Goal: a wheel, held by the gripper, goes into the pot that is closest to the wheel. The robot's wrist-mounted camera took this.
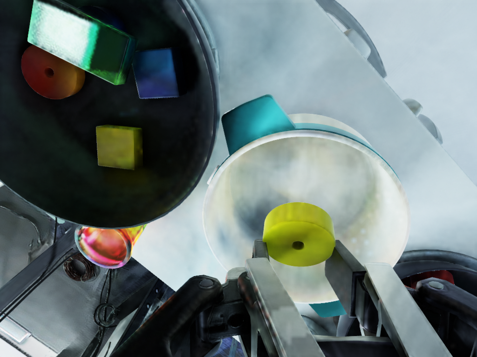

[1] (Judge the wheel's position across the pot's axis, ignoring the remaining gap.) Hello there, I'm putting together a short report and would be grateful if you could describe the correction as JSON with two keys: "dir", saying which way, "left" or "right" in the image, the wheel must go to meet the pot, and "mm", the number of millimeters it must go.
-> {"dir": "right", "mm": 1}

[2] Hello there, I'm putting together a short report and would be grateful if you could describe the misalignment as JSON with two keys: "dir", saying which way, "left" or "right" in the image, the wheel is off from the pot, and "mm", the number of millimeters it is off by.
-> {"dir": "left", "mm": 1}

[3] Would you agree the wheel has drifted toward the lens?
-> Yes

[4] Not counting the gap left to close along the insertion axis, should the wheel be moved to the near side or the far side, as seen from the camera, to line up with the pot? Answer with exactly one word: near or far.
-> far

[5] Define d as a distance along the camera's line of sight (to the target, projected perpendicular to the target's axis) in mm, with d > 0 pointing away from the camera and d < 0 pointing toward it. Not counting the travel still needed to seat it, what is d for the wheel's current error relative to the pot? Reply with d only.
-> -13

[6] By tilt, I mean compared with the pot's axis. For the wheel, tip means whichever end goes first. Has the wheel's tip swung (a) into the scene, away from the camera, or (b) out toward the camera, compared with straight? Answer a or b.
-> b

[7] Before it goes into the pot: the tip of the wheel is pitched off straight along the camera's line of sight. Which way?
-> Toward the lens

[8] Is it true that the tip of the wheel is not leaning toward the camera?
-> No
